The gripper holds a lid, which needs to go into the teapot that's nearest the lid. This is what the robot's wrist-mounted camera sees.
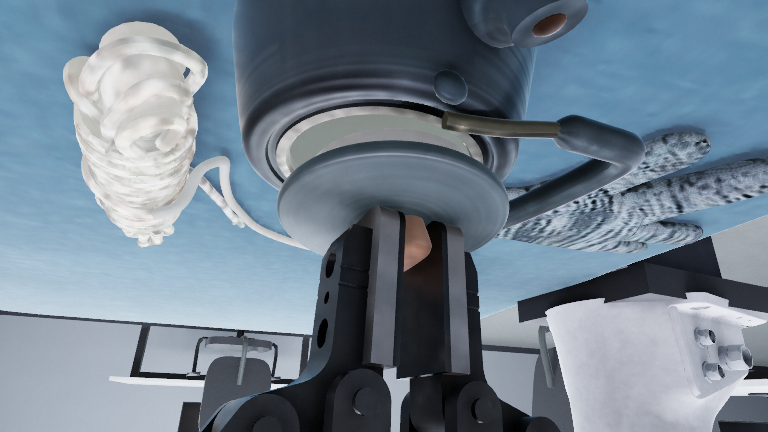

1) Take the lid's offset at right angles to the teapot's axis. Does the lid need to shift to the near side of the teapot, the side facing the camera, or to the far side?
far
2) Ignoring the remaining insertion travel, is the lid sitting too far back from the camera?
No.
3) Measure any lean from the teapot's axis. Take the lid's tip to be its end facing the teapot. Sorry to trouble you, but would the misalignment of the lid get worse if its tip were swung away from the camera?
Yes
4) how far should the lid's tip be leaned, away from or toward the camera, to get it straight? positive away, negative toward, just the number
-7°
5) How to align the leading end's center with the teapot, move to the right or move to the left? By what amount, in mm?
3.8 mm left
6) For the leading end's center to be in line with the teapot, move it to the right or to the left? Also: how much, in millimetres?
3.8 mm left
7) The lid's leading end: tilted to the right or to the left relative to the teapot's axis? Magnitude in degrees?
1 deg left
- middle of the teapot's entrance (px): (379, 169)
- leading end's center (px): (392, 184)
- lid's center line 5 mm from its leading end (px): (392, 198)
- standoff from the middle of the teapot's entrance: 5.7 mm
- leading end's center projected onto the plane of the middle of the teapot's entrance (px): (392, 166)
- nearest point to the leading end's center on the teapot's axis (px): (378, 187)
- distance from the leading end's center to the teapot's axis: 4.4 mm
